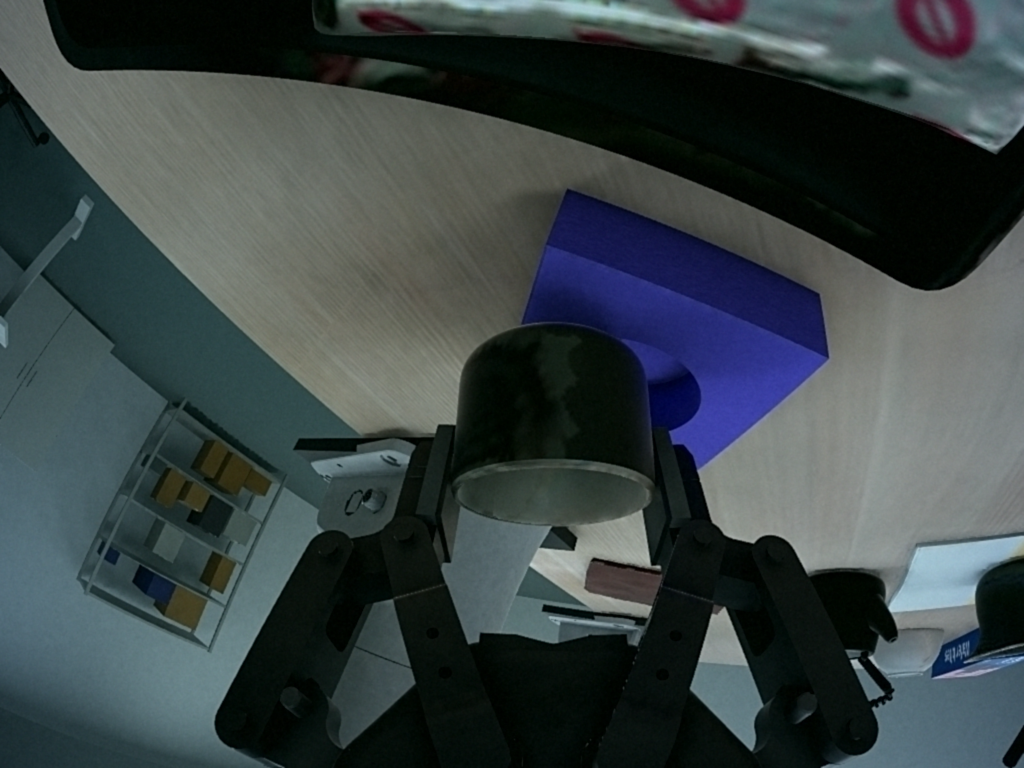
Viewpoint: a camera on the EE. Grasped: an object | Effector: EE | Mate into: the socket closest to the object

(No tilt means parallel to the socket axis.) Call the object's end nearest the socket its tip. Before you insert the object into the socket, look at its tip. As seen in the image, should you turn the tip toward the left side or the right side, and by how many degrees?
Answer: The right side, 14 degrees
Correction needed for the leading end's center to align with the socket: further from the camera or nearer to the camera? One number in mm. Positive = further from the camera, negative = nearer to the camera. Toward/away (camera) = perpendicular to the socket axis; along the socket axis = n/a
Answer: +25.4
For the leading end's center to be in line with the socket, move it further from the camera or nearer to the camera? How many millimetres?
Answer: 25.4 mm further
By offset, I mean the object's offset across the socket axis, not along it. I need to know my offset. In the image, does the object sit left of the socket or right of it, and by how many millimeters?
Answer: Left of it, 24.0 mm
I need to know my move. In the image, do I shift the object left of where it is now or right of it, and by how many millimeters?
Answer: Right of it, 24.0 mm
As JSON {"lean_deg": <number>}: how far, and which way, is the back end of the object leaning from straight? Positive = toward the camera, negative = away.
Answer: {"lean_deg": -3}
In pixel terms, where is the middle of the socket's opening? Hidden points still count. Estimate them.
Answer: (619, 392)
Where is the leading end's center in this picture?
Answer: (553, 367)
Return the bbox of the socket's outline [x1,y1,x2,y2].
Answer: [539, 337, 701, 435]
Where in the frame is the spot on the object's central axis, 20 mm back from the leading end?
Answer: (553, 424)
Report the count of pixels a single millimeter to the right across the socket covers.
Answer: 2.7
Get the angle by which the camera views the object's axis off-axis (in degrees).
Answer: 58
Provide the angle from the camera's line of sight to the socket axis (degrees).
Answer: 55
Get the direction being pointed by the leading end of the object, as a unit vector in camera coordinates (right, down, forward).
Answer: [0.04, -0.86, 0.51]
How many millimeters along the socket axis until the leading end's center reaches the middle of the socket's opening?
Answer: 14.5 mm
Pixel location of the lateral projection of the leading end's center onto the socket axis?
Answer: (612, 425)
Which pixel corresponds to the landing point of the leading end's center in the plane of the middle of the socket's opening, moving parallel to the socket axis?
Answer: (563, 334)
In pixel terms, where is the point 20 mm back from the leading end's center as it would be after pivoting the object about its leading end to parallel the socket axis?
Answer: (537, 420)
